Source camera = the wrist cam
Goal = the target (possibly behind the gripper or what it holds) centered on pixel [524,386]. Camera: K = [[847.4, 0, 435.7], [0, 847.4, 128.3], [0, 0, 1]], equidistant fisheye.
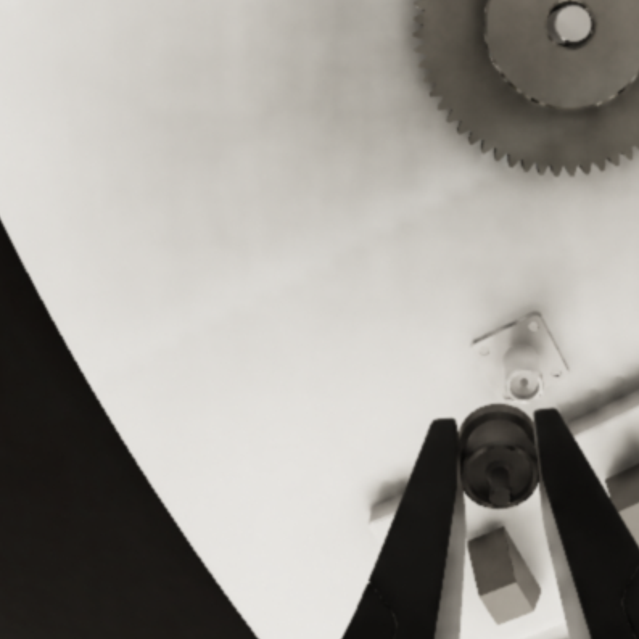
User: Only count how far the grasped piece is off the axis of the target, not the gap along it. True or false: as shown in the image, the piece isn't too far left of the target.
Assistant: False

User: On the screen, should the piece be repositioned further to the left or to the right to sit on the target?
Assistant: It should be repositioned further to the right.
